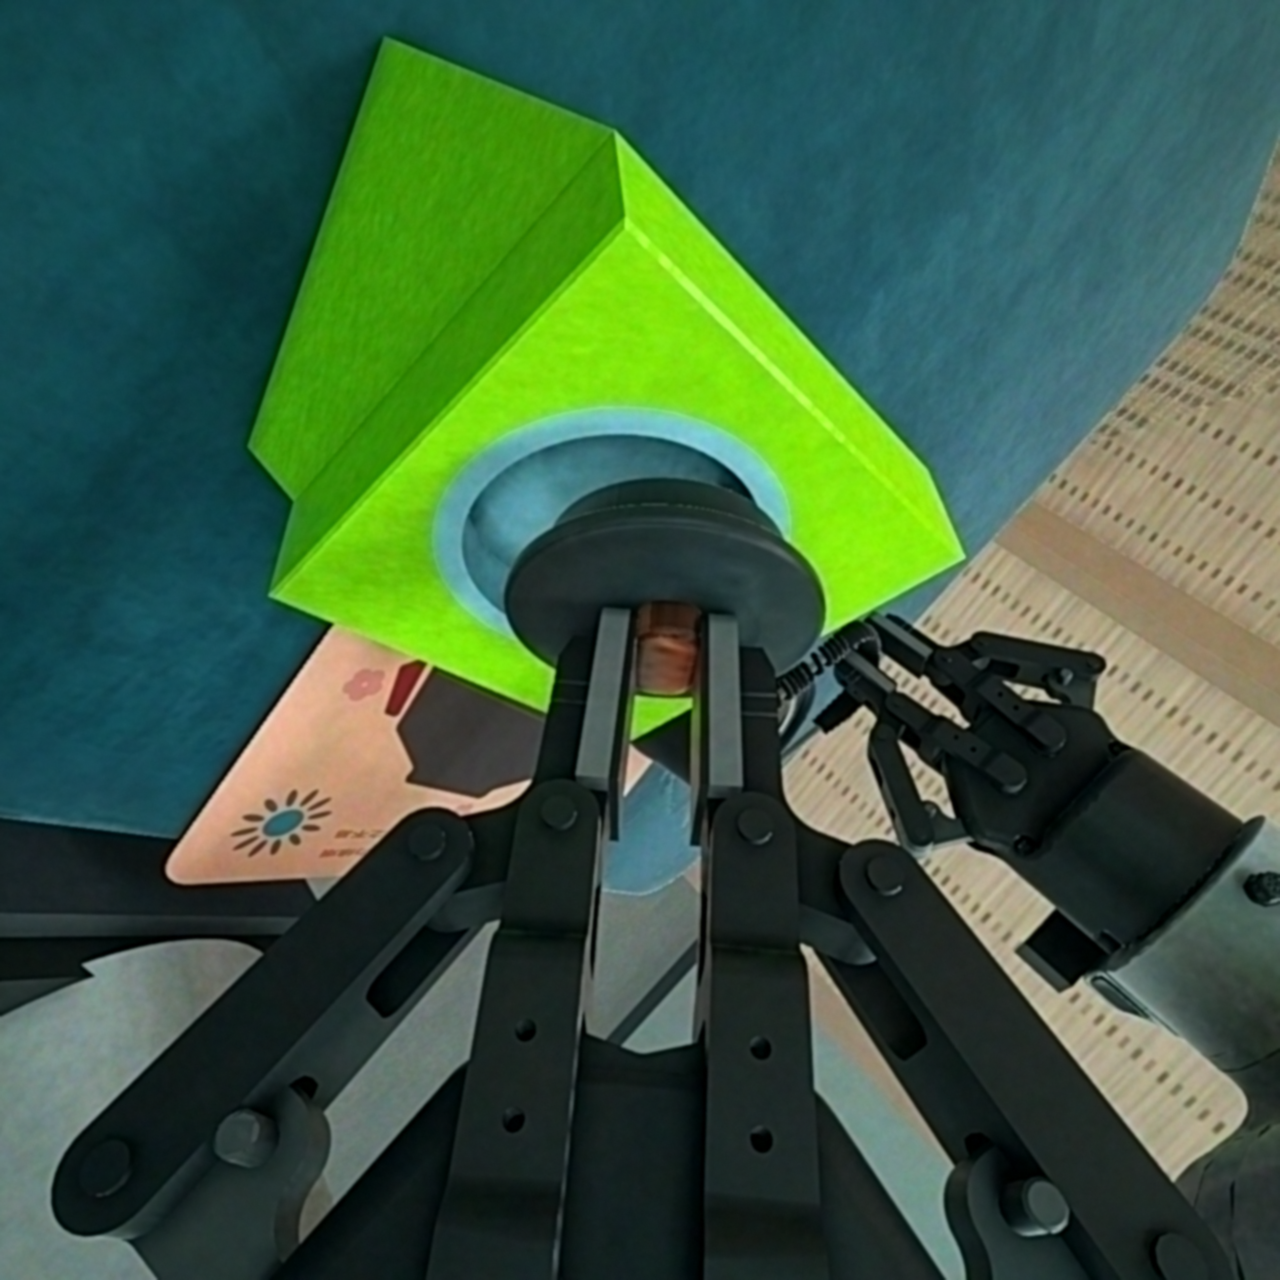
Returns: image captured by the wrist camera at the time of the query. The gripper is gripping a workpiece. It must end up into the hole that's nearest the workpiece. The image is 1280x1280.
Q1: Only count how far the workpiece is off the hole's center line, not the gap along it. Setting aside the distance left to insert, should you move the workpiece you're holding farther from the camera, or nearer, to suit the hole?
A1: Farther
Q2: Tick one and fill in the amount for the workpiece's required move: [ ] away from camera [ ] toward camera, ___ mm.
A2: Away from camera, 2 mm
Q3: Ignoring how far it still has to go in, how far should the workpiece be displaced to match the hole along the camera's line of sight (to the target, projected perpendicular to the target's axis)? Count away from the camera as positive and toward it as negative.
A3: +2 mm
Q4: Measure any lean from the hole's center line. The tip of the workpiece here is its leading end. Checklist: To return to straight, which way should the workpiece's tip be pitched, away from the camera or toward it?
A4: The tip should be pitched 4° away from the camera.
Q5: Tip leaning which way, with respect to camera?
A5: Toward the camera.
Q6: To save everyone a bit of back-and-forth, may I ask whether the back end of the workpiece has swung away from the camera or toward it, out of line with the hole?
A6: Away
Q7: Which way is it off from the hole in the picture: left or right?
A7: Right
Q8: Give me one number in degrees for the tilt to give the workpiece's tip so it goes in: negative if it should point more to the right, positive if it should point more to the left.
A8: +8°
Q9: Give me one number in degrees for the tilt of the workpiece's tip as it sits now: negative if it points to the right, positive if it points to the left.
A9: -8°
